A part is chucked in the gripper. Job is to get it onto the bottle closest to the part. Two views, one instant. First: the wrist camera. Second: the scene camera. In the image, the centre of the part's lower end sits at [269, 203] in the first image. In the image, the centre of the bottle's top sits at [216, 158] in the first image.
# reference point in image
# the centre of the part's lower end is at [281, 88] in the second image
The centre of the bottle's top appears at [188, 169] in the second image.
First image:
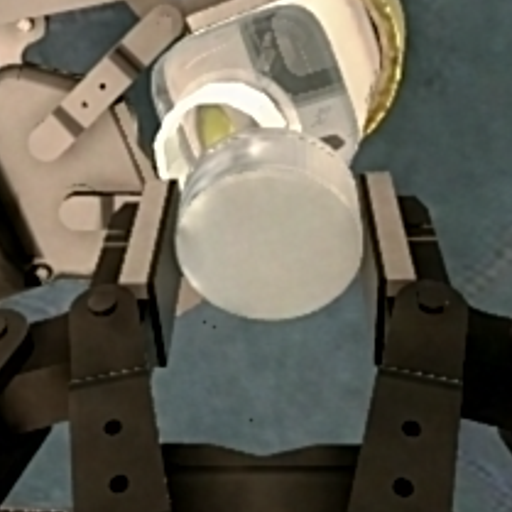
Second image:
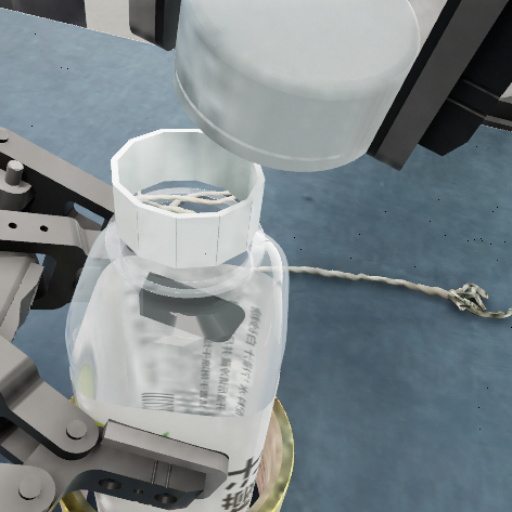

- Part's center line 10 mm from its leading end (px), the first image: [268, 228]
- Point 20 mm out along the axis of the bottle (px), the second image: [191, 86]
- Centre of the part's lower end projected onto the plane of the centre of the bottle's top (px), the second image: [265, 200]
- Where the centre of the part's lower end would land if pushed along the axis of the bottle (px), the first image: [288, 165]
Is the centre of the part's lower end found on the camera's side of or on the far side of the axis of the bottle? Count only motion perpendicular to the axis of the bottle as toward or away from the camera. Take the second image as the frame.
Camera's side
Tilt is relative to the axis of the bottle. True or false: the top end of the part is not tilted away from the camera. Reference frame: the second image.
True
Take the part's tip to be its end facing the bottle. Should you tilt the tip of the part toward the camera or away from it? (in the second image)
toward
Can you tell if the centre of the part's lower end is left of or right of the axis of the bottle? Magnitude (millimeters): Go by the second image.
17.6 mm right
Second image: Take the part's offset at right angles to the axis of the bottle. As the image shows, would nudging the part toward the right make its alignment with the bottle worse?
Yes
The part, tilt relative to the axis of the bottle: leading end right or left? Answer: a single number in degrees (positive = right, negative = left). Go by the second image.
-5
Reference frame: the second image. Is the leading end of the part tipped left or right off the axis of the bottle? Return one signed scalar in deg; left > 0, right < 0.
+5
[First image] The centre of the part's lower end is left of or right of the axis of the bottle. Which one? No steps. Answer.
Right
